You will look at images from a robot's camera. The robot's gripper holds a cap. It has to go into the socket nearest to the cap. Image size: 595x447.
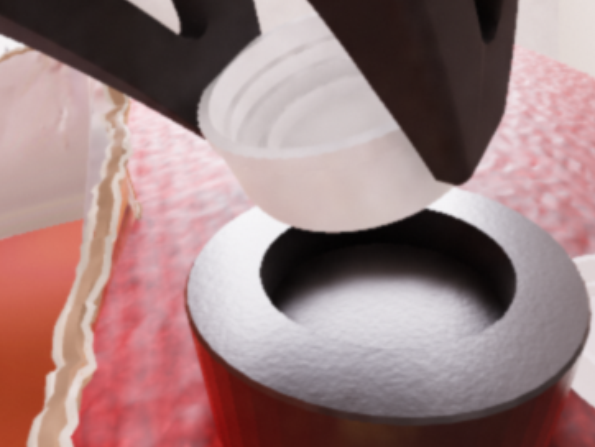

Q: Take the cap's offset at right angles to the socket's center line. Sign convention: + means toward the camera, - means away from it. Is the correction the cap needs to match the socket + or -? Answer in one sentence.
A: The correction is +.
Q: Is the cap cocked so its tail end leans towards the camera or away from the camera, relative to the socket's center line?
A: Towards
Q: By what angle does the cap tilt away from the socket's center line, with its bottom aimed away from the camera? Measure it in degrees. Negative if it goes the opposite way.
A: 18
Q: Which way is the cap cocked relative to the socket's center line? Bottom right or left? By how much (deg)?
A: Right, 12°
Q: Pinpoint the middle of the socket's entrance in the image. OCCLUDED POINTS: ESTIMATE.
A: [388, 262]
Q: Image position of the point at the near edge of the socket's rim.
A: [390, 348]
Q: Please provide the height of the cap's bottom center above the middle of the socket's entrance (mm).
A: 16.8 mm
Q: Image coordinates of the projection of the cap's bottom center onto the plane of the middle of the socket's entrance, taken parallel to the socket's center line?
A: [364, 252]
